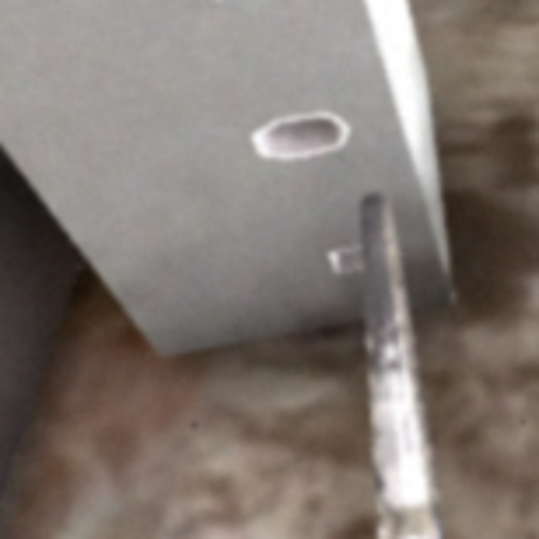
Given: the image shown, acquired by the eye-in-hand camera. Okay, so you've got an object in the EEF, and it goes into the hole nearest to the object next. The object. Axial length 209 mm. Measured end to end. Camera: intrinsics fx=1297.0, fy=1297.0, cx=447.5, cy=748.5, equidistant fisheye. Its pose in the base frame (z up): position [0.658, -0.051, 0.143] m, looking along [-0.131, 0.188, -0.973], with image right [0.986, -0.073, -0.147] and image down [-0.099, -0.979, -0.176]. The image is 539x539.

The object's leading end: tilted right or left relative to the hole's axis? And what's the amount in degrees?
1° left

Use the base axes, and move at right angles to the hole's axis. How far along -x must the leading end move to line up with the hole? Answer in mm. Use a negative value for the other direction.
+8.8

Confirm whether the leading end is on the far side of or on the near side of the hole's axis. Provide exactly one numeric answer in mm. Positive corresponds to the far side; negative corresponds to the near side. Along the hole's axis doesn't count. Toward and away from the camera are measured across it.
-2.9

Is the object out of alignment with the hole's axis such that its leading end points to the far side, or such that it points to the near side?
Far side

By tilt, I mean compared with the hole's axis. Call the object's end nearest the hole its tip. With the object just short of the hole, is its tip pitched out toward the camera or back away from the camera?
Back away from the camera

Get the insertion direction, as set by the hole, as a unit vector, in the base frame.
[-0.03, 1.00, 0.00]

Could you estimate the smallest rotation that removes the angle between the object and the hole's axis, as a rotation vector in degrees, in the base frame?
[2, 0, -1]

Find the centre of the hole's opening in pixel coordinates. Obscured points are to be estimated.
(301, 136)

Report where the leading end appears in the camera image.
(374, 194)

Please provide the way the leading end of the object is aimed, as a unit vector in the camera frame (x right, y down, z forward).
[-0.11, -0.97, 0.22]

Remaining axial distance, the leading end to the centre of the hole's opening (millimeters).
12.5 mm

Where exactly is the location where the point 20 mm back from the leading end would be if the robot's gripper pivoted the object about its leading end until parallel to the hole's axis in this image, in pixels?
(387, 332)

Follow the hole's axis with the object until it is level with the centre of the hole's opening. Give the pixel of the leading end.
(367, 117)
